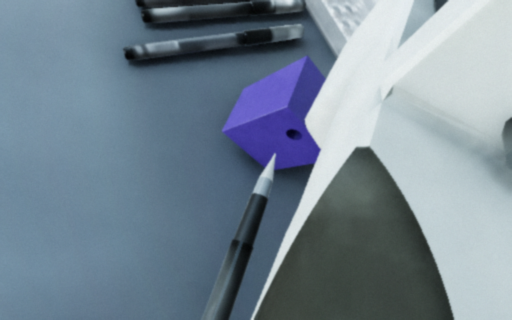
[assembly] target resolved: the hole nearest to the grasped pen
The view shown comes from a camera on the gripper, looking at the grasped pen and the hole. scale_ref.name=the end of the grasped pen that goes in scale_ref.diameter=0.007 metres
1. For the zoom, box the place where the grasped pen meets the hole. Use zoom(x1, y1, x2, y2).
zoom(220, 90, 360, 230)
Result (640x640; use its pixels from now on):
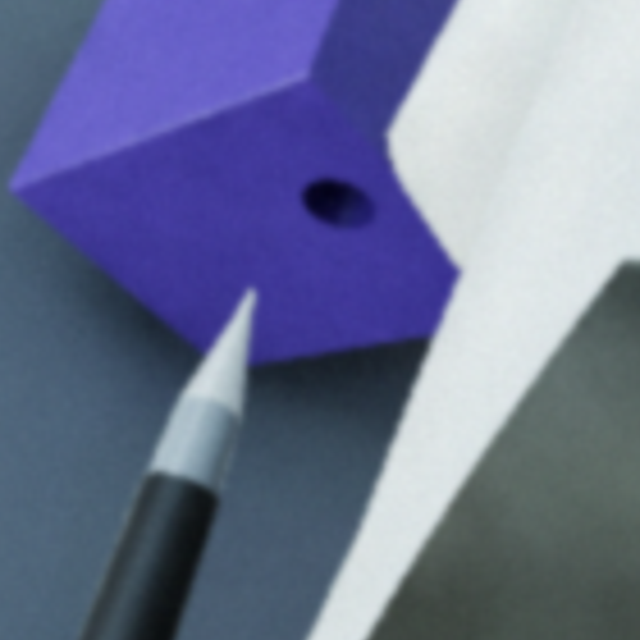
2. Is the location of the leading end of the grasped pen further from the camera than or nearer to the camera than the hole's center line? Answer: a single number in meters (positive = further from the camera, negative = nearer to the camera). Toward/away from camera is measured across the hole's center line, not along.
-0.004
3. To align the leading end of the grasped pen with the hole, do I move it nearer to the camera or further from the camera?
further
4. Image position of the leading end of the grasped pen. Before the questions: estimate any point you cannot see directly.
x=252, y=292
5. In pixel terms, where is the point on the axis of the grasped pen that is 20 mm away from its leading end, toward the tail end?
x=193, y=455
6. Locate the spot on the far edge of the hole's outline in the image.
x=330, y=225
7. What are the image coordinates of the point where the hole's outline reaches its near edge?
x=347, y=183
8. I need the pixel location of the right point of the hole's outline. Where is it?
x=375, y=218
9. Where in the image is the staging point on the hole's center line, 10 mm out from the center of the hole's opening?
x=314, y=273
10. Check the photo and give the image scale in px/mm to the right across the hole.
8.6
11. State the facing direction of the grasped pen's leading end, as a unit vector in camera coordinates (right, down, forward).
[0.33, -0.83, 0.44]
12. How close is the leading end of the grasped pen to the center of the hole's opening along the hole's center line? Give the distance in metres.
0.017 m
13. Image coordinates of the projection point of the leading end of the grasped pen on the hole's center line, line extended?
x=295, y=325
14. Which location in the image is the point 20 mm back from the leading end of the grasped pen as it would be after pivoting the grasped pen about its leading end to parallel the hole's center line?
x=191, y=452
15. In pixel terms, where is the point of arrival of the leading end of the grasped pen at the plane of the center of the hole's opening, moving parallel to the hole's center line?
x=299, y=170
